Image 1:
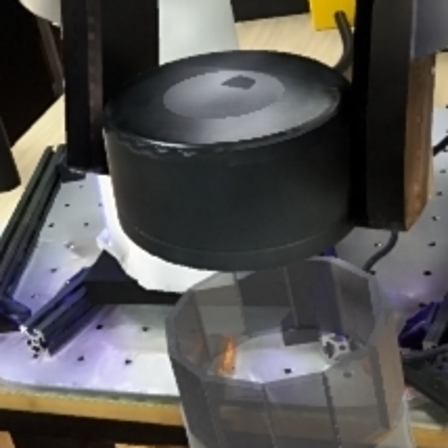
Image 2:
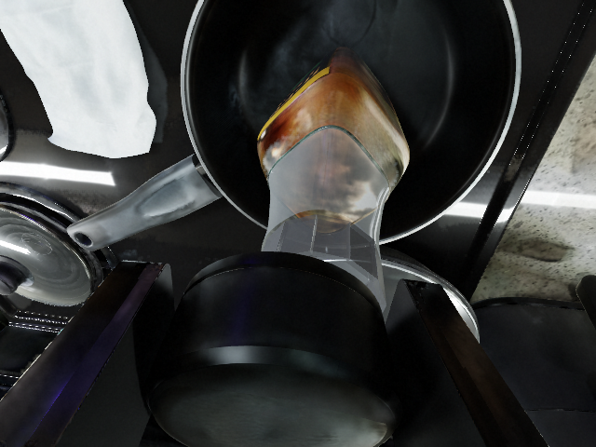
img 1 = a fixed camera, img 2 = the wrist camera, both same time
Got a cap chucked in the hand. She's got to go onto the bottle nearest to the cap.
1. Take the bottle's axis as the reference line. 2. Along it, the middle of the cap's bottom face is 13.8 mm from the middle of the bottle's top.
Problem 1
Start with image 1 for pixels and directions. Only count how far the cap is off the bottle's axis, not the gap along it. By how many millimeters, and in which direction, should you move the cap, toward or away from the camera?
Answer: 12 mm toward the camera

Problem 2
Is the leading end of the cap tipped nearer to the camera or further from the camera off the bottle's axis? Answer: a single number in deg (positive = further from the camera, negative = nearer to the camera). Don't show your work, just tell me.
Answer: 2

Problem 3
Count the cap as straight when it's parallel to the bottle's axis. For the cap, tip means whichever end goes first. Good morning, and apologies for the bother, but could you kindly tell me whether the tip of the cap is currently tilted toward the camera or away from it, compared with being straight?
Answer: Away

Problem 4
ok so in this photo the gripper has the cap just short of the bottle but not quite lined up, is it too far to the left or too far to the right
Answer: too far to the left

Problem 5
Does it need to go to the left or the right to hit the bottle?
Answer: right

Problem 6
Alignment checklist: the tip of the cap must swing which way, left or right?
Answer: right

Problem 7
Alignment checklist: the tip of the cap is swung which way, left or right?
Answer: left
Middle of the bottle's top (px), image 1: (273, 314)
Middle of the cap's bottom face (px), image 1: (236, 204)
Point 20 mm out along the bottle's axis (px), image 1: (248, 202)
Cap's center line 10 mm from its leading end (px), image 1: (230, 149)
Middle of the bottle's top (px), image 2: (316, 302)
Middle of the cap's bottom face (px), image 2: (284, 319)
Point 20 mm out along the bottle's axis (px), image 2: (307, 379)
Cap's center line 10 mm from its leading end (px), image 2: (280, 367)
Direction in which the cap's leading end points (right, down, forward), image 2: [0.03, -0.58, 0.81]
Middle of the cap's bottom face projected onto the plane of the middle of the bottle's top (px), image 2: (294, 271)
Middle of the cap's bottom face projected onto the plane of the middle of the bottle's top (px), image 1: (252, 276)
